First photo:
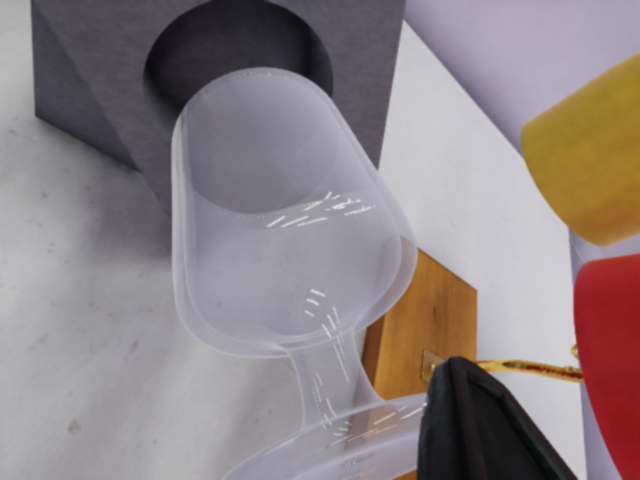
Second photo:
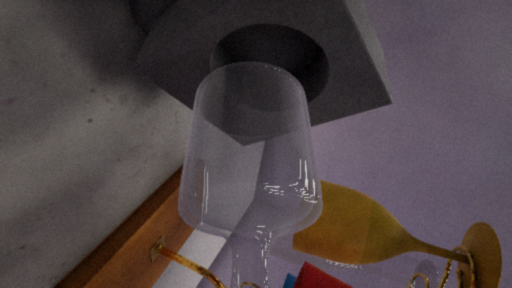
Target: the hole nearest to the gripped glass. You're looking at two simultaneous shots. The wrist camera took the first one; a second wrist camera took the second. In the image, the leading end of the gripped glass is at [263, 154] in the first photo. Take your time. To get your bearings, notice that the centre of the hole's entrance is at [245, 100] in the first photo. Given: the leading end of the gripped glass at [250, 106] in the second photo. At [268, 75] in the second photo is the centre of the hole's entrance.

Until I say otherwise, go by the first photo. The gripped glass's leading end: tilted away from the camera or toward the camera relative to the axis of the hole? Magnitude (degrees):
away, 8.7°
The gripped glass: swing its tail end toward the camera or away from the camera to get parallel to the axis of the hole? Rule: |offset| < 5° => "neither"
away
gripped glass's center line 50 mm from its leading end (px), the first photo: [290, 242]
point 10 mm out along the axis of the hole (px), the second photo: [267, 88]
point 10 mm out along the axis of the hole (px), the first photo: [249, 116]
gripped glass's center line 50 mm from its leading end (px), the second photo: [250, 177]
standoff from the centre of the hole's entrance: 17.8 mm
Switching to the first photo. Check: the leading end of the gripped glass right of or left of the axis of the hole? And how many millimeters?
right, 0.7 mm
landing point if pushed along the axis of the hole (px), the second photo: [253, 84]
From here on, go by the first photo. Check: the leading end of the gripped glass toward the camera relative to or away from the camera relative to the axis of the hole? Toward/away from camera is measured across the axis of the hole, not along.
away
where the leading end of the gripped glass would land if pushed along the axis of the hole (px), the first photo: [254, 126]
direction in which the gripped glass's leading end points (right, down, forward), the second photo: [-0.01, -0.82, 0.57]
